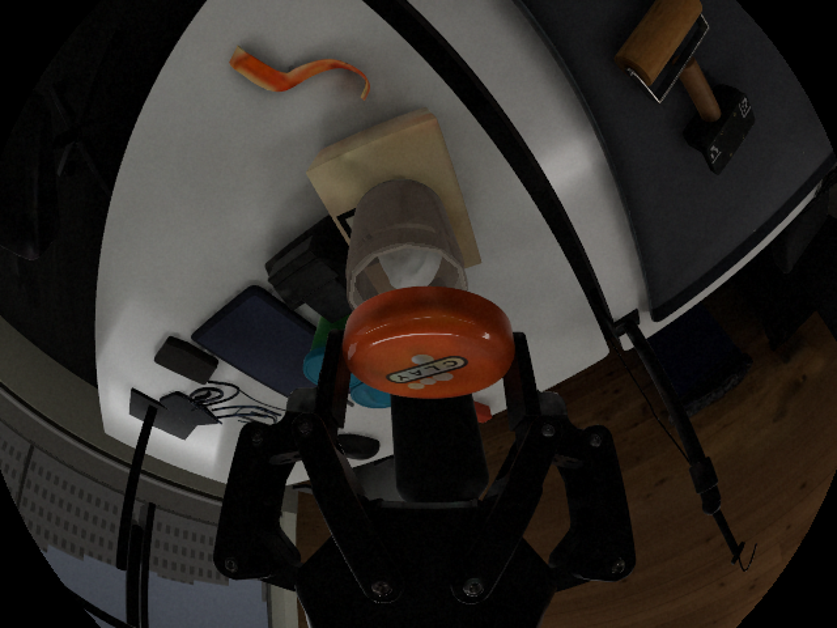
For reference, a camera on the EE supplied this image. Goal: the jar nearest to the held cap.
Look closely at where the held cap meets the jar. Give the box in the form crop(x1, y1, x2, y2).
crop(270, 110, 550, 390)
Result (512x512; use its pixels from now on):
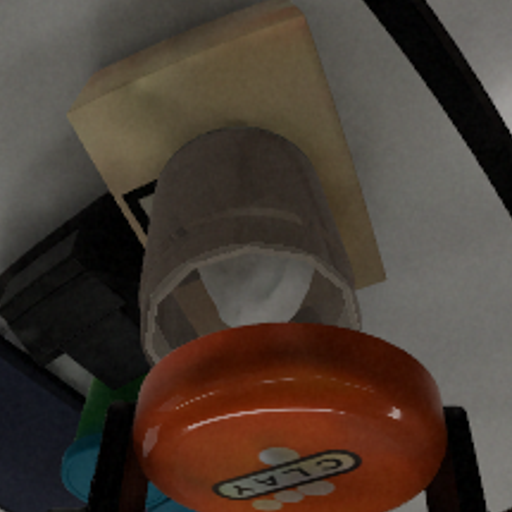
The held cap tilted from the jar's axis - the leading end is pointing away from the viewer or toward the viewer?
Toward
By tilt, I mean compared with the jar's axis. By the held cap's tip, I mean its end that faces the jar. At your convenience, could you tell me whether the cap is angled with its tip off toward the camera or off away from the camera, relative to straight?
Toward
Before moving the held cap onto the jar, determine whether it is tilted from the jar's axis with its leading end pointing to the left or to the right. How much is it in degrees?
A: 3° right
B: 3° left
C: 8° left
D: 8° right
D
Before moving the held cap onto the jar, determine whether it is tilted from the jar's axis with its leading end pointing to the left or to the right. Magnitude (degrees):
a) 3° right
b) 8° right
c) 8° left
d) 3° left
b
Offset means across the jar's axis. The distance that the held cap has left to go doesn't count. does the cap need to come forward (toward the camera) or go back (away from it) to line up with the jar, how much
back, 9.3 mm
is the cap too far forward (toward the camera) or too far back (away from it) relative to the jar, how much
too far forward, 9.3 mm
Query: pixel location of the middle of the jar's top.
(253, 338)
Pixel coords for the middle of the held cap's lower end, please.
(289, 420)
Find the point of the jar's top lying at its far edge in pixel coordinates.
(263, 408)
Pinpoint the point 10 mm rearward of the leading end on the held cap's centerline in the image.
(289, 457)
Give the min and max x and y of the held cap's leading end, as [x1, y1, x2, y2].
[138, 320, 441, 484]
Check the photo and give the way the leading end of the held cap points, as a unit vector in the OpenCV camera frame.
[0.03, -0.81, 0.59]
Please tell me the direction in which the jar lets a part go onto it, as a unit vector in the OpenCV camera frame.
[-0.10, -0.71, 0.69]
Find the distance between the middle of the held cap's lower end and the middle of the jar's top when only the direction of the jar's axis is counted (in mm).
40.6
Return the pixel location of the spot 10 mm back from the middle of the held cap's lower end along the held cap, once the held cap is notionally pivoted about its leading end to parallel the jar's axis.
(295, 454)
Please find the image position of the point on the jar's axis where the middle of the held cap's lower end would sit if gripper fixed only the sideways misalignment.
(265, 447)
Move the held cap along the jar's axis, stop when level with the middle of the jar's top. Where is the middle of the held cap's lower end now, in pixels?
(273, 312)
